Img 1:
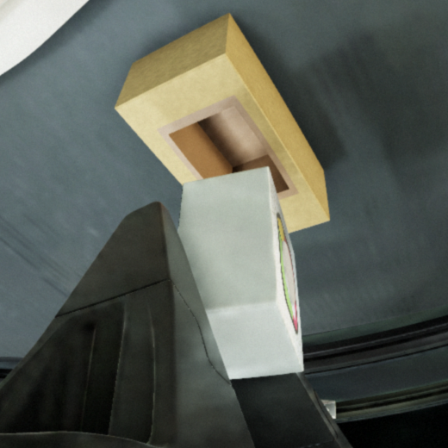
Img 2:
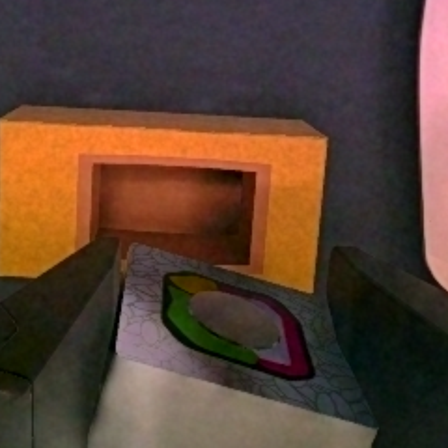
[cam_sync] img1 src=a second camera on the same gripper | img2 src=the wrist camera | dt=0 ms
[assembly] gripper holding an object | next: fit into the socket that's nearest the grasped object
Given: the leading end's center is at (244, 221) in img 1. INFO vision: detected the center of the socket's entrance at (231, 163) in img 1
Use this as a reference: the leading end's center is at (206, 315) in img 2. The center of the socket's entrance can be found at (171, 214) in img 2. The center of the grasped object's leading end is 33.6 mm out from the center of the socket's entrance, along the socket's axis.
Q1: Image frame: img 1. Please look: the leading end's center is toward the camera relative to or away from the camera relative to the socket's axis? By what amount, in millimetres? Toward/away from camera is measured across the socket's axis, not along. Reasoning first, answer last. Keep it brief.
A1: Img 1: leading end at (244, 221), socket at (231, 163)
Img 2: leading end at (206, 315), socket at (171, 214)
Let g be the gap along the axis, d the offset away from img 1's camera, and s the offset to the right in img 1
s ≈ 4.6 mm
In img 1 it looks 15.3 mm out along the axis: 0.69 g + 0.72 d - 0.02 s = 15.3
In img 2 it looks 20.1 mm out along the axis: 0.31 g - 0.57 d + 0.76 s = 20.1
Solving: g = 33.6 mm, d = -10.8 mm
Final answer: Toward, 10.8 mm
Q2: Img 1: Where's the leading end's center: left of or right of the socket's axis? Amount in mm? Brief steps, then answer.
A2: Leading end at (244, 221), socket at (231, 163)
Gap along the axis ≈ 33.6 mm
Pushed straight in, it lands at (246, 139)
Its miss has a component of 13.8 px right
Scale that way ≈ 3.03 px/mm
Offset = 13.8 / 3.03 = 4.6 mm
Final answer: Right, 4.6 mm
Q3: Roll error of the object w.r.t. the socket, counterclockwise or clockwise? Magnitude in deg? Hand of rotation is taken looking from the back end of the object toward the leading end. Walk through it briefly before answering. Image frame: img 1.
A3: Across its leading end, its midline runs from (206, 227) to (282, 213)
Matched to the socket, that would run from (210, 232) to (280, 208)
So it's rolled about 14° clockwise
Final answer: Clockwise, 14°
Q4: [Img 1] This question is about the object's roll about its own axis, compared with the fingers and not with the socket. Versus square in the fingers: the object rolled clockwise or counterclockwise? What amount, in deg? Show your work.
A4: Across its leading end, its midline runs from (206, 227) to (282, 213)
Square in the fingers, that would run from (210, 233) to (279, 207)
So it's rolled about 15° clockwise
Final answer: Clockwise, 15°
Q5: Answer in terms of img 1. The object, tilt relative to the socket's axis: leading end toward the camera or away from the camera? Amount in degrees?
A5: Away, 1°
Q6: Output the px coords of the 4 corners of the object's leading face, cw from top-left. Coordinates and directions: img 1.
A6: (182, 180), (268, 163), (294, 253), (224, 265)
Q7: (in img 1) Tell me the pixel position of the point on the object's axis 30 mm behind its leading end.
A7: (245, 321)
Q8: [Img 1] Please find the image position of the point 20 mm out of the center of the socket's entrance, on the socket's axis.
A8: (228, 207)
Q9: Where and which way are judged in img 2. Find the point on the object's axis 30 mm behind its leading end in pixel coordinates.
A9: (219, 421)
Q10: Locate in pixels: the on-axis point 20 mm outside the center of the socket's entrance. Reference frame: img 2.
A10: (173, 243)
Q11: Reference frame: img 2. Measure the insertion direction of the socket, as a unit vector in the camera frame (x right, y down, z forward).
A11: [0.02, -0.14, 0.99]
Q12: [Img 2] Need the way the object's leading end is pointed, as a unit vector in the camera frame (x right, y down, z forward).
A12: [0.03, -0.19, 0.98]
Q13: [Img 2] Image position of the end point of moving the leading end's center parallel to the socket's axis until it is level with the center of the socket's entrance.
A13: (196, 252)
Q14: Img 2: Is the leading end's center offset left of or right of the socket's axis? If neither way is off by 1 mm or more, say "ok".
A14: Right
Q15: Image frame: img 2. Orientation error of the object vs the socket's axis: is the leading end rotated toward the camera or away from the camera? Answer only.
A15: Toward
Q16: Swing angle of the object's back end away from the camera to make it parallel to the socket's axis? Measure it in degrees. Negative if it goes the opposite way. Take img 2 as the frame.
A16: -3
